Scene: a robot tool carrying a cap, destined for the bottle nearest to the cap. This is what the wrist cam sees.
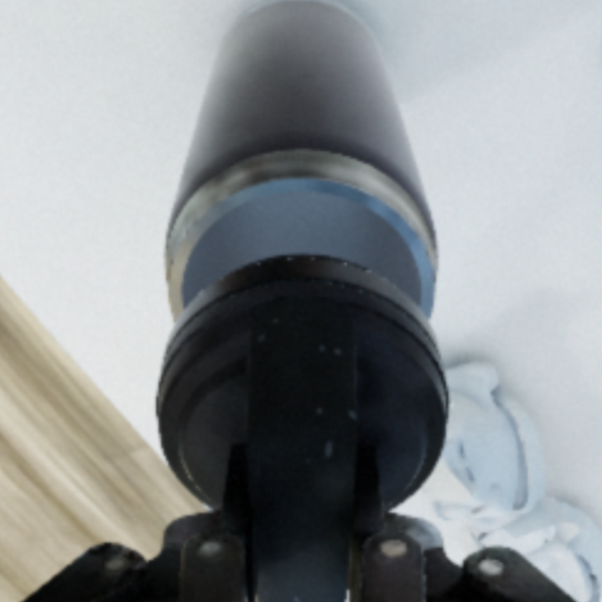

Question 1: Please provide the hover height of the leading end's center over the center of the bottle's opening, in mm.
16.1
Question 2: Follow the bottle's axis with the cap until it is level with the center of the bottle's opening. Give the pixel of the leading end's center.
(302, 326)
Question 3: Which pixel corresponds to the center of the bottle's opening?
(301, 298)
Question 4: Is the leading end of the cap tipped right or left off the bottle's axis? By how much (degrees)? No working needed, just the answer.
0 degrees
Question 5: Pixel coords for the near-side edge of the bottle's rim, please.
(300, 190)
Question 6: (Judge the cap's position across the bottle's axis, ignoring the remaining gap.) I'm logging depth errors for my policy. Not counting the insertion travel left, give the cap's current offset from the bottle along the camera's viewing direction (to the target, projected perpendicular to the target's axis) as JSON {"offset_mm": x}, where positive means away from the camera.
{"offset_mm": 9.8}
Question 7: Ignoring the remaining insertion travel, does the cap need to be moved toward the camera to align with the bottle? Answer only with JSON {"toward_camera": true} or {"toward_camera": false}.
{"toward_camera": true}
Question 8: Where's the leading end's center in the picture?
(302, 359)
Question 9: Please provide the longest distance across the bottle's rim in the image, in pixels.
240
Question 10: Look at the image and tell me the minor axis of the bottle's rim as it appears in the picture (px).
199
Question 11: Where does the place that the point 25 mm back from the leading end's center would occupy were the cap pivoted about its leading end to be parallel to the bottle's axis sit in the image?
(302, 419)
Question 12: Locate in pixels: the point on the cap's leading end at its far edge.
(302, 447)
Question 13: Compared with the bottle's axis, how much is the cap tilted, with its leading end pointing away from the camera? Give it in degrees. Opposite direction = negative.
0
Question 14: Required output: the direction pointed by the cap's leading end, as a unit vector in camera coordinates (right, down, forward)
[0.05, -0.65, 0.75]
